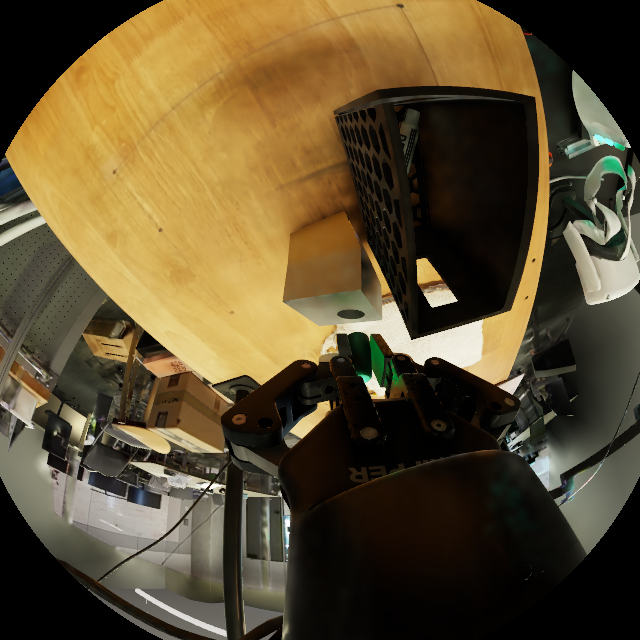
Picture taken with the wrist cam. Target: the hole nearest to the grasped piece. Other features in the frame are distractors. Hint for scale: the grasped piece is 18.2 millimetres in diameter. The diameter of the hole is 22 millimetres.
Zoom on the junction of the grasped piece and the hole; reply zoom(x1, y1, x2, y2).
zoom(290, 280, 420, 410)
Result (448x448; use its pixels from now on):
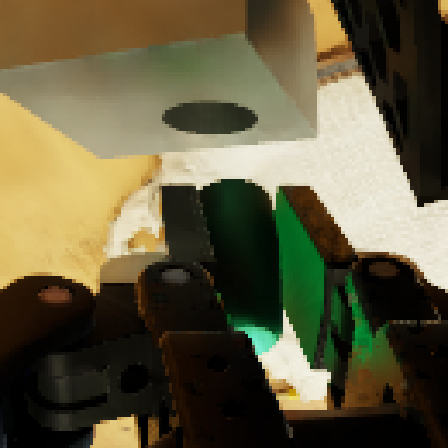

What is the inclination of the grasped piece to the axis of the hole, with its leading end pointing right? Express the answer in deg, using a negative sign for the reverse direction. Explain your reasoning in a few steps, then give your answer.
Leading end at (230, 206)
20 mm back along its center line: (235, 283)
If it were straight, that would be at (228, 300)
The difference has a component of 6.0 px right
At about 4.96 px/mm, that's 6.0 / 4.96 = 1.2 mm
Its back end leans asin(1.2 / 20) = 3° that way, so its leading end points left
Final answer: -3

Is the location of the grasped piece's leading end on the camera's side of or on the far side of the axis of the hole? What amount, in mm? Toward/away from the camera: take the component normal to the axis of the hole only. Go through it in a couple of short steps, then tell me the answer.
Leading end at (230, 206), hole at (210, 119)
Gap along the axis ≈ 22.7 mm
Pushed straight in, it lands at (232, 106)
Its miss has a component of 12.7 px towards the camera
Scale that way ≈ 1.61 px/mm
Offset = 12.7 / 1.61 = 7.9 mm
Final answer: Camera's side, 7.9 mm

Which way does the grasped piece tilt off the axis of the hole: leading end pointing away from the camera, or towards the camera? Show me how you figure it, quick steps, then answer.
If it were straight, the grasped piece would be seen about 75° from end-on
It's seen about 49° from end-on
Its back end leans 75 - 49 = 26° towards the camera, so its leading end points away from the camera
Final answer: Away

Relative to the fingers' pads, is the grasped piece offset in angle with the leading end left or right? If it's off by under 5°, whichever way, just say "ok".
ok

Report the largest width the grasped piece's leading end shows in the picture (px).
84 px

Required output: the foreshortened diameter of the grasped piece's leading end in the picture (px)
55 px

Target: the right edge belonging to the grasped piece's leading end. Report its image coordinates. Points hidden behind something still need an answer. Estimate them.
(272, 205)

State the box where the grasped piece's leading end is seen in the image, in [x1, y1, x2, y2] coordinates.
[188, 178, 272, 233]

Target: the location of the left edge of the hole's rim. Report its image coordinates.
(162, 118)

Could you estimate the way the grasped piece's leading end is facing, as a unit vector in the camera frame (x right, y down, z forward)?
[0.05, -0.70, 0.71]

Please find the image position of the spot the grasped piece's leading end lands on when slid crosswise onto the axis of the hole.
(207, 215)

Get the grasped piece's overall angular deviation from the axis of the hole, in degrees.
26°
